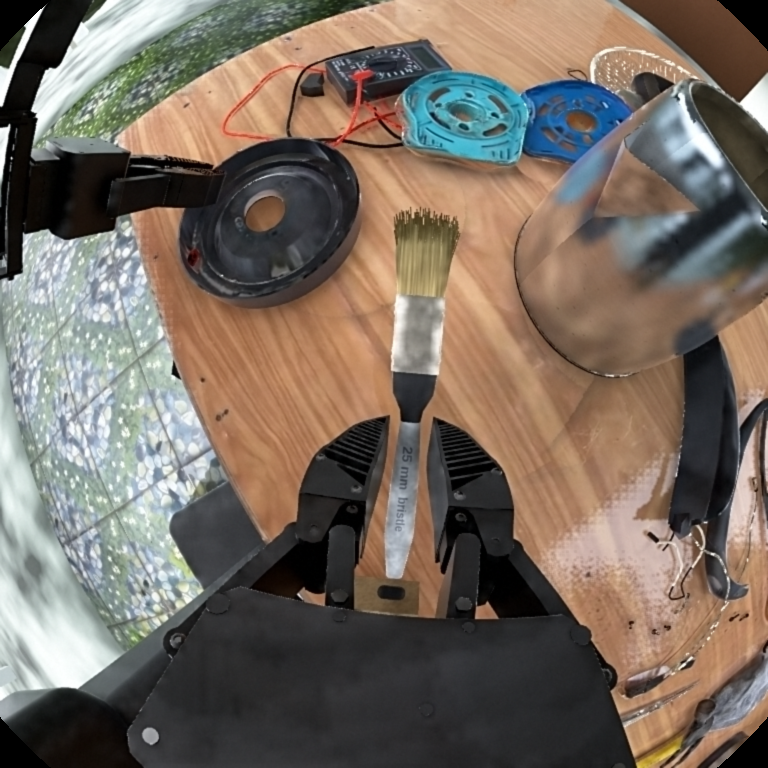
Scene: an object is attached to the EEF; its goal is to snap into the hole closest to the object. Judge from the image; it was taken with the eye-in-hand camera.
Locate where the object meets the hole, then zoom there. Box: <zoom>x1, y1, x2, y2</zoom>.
<zoom>320, 530, 420, 630</zoom>
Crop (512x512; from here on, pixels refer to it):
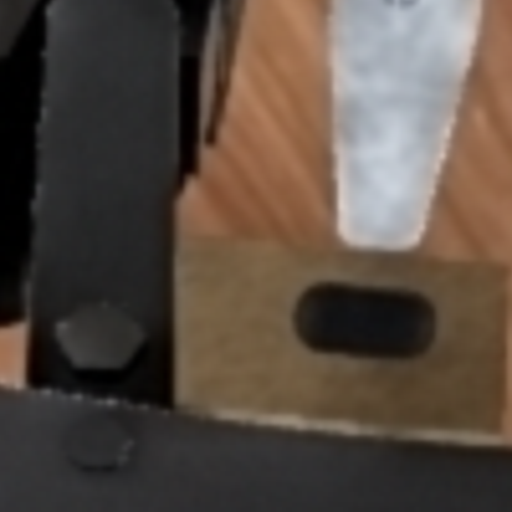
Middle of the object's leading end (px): [379, 230]
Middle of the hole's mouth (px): [365, 320]
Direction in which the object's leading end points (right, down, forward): [-0.07, 0.98, 0.19]
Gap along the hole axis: 20.3 mm
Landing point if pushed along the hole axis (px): [368, 318]
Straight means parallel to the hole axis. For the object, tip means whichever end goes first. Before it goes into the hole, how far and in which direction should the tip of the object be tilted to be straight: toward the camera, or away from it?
15° away from the camera
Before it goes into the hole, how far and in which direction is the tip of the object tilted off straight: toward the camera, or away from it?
15° toward the camera
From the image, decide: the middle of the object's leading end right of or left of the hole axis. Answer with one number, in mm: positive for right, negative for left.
0.3
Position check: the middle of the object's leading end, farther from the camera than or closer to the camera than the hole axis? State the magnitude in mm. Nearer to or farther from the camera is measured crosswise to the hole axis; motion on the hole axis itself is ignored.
0.4 mm farther
